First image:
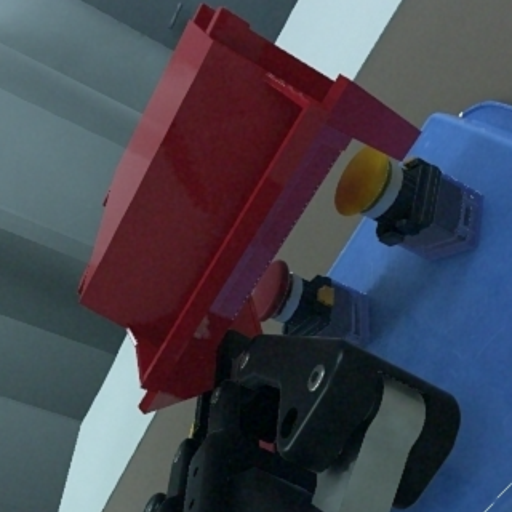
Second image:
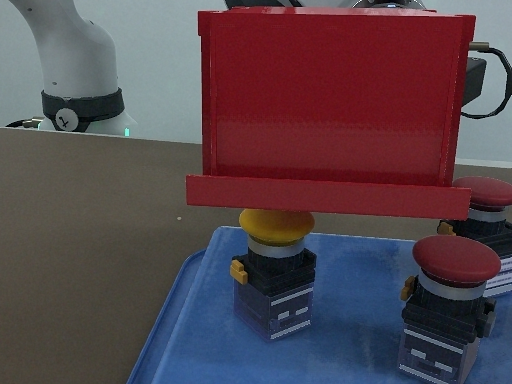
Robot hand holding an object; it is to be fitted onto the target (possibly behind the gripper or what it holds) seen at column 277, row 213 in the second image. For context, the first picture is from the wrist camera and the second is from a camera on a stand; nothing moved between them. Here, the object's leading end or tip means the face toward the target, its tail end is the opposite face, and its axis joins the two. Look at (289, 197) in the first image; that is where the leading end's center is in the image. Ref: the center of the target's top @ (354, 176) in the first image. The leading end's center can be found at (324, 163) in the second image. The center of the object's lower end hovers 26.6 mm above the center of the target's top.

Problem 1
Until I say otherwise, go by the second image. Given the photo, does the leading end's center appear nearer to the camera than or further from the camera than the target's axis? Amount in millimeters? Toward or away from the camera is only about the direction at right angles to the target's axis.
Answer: Further, 6.8 mm
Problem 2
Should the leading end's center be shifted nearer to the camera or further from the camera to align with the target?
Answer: Nearer
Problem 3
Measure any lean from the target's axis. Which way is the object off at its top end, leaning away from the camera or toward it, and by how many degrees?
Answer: Away from the camera, 3°
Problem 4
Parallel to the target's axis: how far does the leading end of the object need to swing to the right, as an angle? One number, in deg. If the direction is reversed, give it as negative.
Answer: -1
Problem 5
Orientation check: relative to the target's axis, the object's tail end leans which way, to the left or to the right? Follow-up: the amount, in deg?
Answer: Left, 1°
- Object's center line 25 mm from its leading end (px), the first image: (245, 174)
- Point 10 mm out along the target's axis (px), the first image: (337, 167)
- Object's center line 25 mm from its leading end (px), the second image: (327, 115)
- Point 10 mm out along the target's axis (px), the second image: (278, 195)
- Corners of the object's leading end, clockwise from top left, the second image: (238, 129), (415, 136), (467, 221), (186, 205)
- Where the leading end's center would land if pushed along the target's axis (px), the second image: (320, 211)
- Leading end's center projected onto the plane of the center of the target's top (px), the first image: (334, 219)
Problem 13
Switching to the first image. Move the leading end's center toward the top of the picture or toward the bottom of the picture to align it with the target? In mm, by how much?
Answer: Up, 23.4 mm
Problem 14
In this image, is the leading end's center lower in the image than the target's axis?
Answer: Yes
